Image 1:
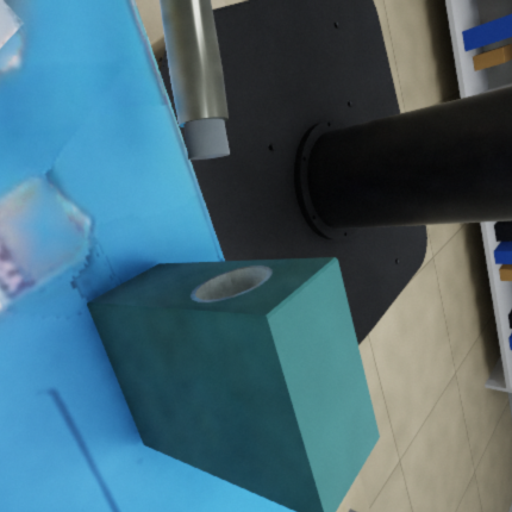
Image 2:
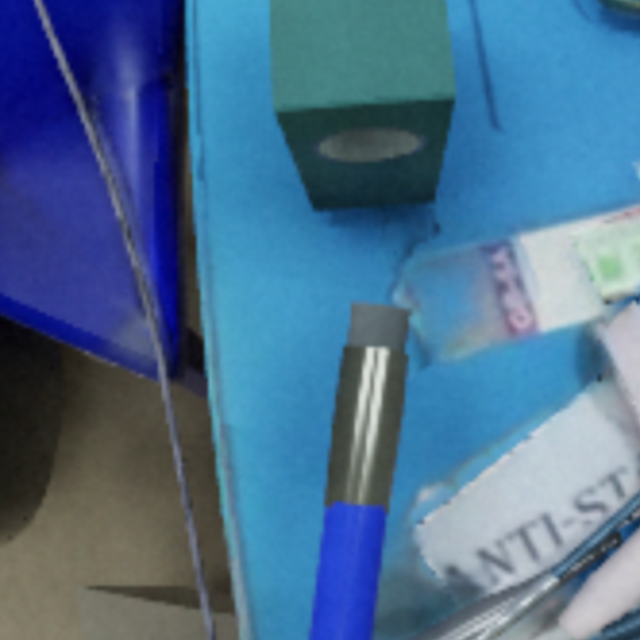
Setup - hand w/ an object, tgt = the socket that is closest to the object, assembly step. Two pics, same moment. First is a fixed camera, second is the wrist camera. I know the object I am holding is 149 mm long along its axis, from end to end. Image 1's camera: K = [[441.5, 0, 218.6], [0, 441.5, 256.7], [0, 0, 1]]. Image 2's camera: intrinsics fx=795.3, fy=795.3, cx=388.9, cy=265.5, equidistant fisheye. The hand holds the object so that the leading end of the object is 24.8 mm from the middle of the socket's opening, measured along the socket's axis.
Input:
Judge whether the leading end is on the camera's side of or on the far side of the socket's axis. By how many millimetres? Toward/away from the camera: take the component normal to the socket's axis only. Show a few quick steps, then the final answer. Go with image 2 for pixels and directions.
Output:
Image 2: leading end at (381, 307), socket at (369, 146)
Image 1: leading end at (209, 156), socket at (231, 282)
Let g be the gap along the axis, d the offset away from image 2's camera, and s the offset to the right in image 2
s ≈ 0.0 mm
In image 2 it looks 22.2 mm out along the axis: 0.95 g + 0.32 d = 22.2
In image 1 it looks 2.9 mm across the axis (right is positive): -0.7 d - 0.71 s = 2.9
Solving: g = 24.8 mm, d = -4.1 mm
Final answer: camera's side, 4.1 mm

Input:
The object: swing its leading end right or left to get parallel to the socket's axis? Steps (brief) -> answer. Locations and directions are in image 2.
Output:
Leading end at (381, 307)
30 mm back along its center line: (354, 522)
If it were straight, that would be at (398, 523)
The difference has a component of 43.0 px left
At about 7.34 px/mm, that's 43.0 / 7.34 = 5.9 mm
Its tail end leans asin(5.9 / 30) = 11° that way, so its leading end points right
Final answer: left
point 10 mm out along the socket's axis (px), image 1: (216, 235)
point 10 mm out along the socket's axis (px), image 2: (374, 210)
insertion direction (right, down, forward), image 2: [-0.08, -0.98, 0.17]
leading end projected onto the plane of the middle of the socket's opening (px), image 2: (368, 136)
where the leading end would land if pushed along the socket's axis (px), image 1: (246, 283)
